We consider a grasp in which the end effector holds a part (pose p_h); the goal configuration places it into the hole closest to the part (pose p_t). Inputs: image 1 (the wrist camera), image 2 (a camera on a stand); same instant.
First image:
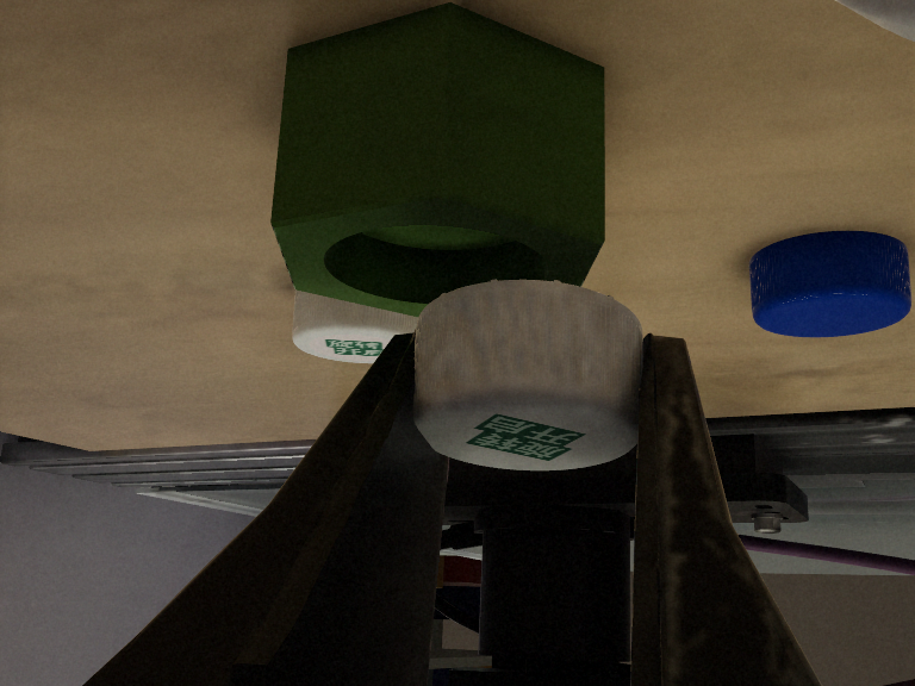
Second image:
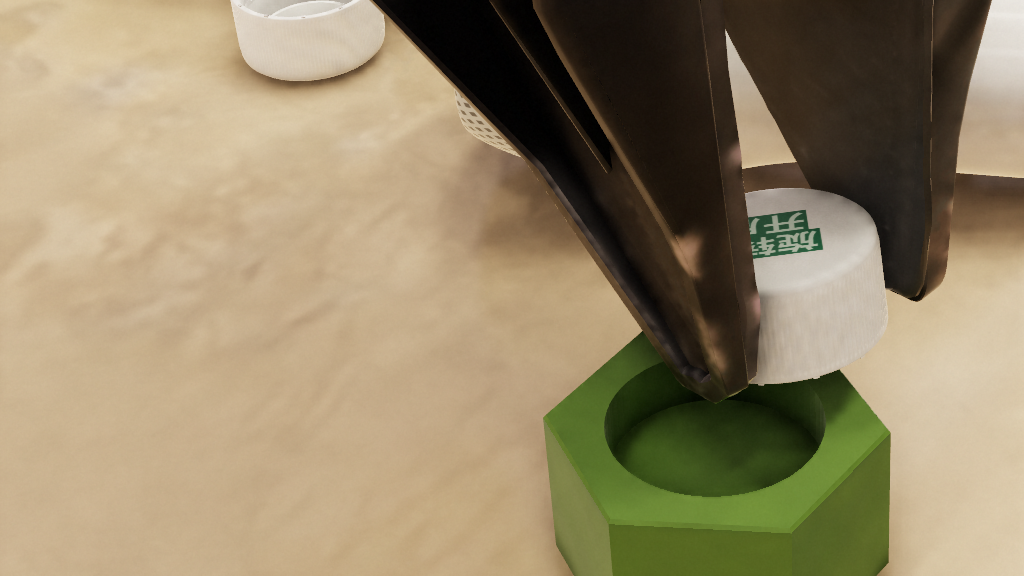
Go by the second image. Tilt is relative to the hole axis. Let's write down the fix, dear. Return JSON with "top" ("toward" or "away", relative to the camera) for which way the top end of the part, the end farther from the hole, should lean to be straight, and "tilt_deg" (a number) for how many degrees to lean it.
{"top": "toward", "tilt_deg": 7}
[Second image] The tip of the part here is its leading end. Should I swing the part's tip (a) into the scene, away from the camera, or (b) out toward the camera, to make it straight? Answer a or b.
a
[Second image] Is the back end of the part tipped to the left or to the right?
left
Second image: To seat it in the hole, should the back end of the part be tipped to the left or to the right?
right
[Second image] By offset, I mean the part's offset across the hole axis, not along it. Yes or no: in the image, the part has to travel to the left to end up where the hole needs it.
Yes
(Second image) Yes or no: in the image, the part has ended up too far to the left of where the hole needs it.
No
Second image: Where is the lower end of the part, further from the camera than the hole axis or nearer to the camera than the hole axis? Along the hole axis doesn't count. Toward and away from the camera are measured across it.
further
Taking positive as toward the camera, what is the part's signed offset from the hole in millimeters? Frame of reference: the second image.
-8.9 mm
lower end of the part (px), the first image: (528, 331)
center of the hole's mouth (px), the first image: (436, 269)
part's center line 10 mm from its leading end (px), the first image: (525, 400)
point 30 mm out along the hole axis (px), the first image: (426, 482)
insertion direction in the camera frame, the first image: [0.04, -0.96, 0.28]
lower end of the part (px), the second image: (782, 328)
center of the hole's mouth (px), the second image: (714, 421)
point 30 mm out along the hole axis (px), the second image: (706, 252)
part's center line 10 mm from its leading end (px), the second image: (774, 267)
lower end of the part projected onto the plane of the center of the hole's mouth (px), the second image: (783, 380)
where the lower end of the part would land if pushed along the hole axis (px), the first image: (530, 264)
